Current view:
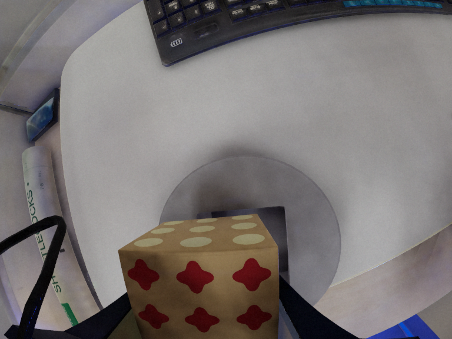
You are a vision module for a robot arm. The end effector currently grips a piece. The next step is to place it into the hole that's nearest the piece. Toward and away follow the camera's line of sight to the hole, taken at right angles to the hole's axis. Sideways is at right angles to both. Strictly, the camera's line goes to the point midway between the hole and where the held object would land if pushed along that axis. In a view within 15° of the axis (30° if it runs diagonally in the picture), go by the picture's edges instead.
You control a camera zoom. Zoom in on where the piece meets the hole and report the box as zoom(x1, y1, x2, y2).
zoom(150, 120, 360, 330)
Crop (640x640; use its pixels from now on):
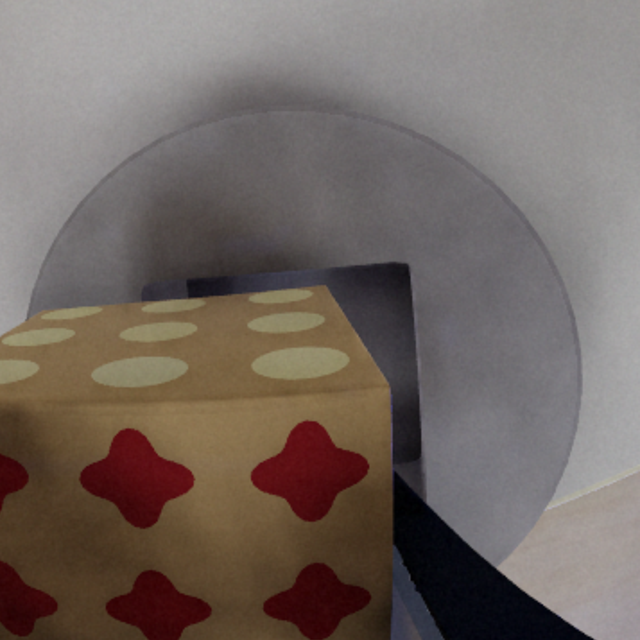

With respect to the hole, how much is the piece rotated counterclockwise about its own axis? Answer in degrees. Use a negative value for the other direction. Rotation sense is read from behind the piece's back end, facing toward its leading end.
-1

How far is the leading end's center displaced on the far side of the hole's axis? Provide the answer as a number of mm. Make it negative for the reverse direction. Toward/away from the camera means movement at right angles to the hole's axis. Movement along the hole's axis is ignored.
9

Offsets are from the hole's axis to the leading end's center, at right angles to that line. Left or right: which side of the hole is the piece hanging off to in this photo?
left

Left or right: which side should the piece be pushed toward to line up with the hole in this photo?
right

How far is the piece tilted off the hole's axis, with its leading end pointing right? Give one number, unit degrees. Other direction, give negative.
-12

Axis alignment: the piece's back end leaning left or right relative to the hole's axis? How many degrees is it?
12° right

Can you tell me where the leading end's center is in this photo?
(196, 432)

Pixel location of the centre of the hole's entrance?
(283, 407)

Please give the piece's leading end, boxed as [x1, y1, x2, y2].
[40, 283, 344, 547]

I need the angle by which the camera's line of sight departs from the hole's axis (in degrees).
21

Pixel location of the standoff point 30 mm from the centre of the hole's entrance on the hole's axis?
(254, 461)

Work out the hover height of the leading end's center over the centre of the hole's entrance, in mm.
15
